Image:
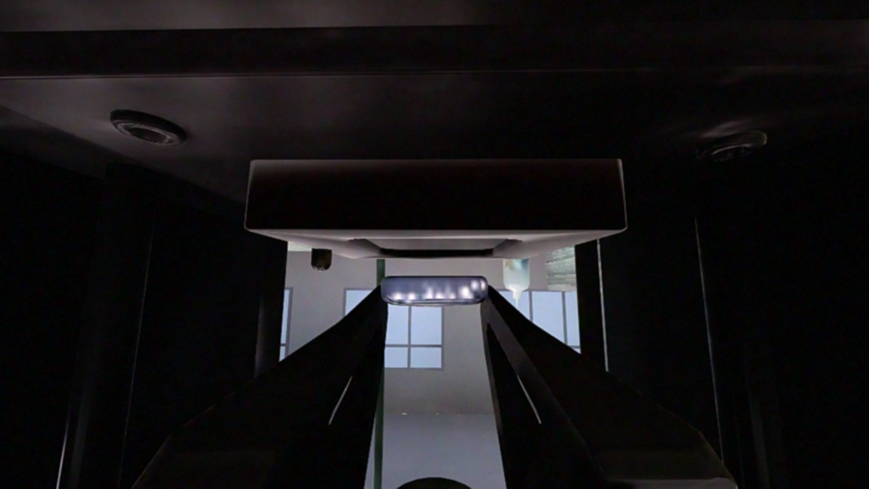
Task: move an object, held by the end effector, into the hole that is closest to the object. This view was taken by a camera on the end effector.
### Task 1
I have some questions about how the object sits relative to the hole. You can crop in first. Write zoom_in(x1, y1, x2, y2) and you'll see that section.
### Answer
zoom_in(230, 70, 610, 450)
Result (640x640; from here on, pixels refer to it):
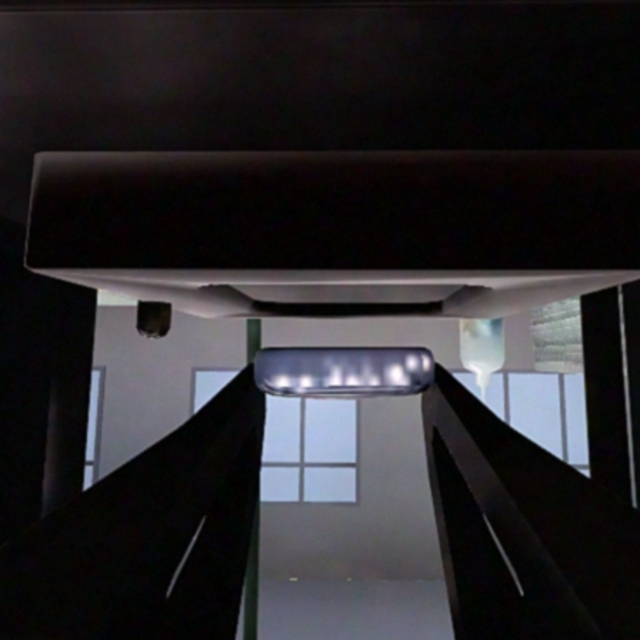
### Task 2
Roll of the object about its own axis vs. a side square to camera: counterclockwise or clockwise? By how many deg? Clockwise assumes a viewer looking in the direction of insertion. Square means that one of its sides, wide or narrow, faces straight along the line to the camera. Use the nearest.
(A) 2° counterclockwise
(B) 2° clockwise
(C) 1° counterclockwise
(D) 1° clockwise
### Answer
B
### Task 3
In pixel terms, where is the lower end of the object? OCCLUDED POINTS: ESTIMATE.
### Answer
(342, 348)
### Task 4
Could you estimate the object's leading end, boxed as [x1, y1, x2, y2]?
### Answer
[249, 346, 441, 350]
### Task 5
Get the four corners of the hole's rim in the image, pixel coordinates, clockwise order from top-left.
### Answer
(180, 283), (508, 284), (444, 315), (253, 314)
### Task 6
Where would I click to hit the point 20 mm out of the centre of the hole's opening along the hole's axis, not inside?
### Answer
(346, 406)
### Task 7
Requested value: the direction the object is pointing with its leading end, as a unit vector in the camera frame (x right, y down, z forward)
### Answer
[0.00, -0.99, 0.13]
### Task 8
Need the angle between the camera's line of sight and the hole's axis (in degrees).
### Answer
84
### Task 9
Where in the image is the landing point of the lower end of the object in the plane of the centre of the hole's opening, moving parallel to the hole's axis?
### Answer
(342, 314)
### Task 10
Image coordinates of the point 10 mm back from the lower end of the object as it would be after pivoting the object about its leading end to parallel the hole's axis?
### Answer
(342, 390)
